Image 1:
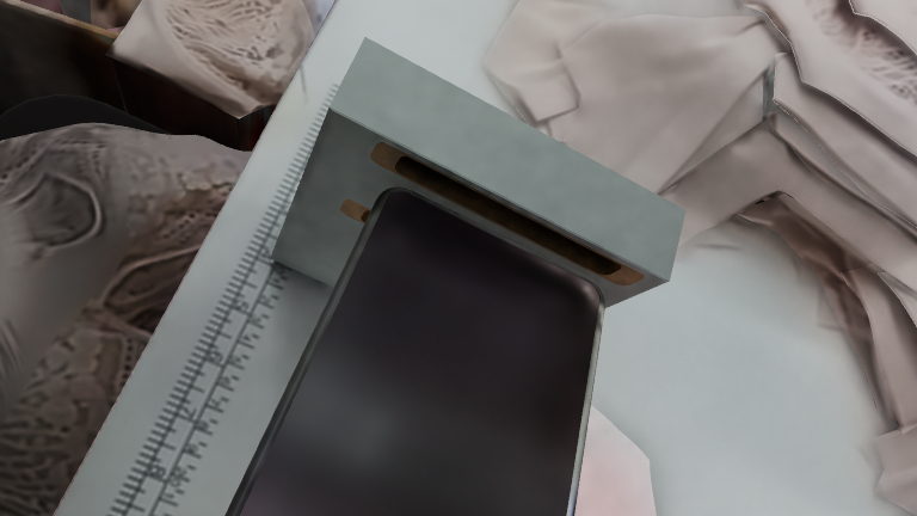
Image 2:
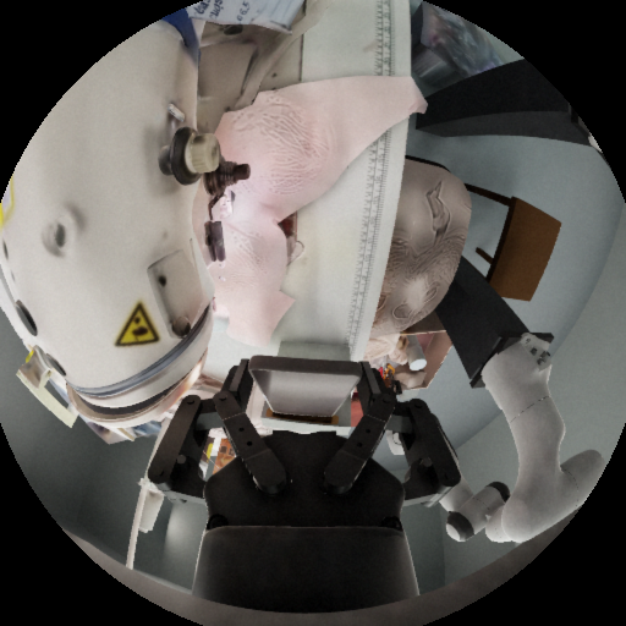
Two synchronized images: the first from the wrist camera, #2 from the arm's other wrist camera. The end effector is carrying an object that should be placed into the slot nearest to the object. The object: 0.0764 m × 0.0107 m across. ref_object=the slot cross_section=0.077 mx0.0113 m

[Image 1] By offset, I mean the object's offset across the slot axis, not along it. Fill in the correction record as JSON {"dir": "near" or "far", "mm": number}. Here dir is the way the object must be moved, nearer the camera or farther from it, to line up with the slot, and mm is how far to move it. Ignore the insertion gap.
{"dir": "near", "mm": 3.6}

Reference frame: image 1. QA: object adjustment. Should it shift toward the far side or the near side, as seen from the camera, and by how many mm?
Near side, 3.6 mm

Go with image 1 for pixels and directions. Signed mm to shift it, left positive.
-2.0 mm

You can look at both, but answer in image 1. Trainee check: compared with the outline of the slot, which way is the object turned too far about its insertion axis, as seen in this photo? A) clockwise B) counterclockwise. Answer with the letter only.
B

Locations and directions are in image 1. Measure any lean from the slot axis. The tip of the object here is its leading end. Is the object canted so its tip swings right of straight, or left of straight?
Left

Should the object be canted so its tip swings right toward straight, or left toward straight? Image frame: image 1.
Right

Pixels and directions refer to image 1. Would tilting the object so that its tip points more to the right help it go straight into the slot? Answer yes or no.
yes

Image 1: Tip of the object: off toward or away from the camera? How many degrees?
Away, 16.4°

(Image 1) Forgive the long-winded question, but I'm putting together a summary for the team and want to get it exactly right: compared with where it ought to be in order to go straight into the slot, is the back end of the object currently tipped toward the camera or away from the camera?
Toward
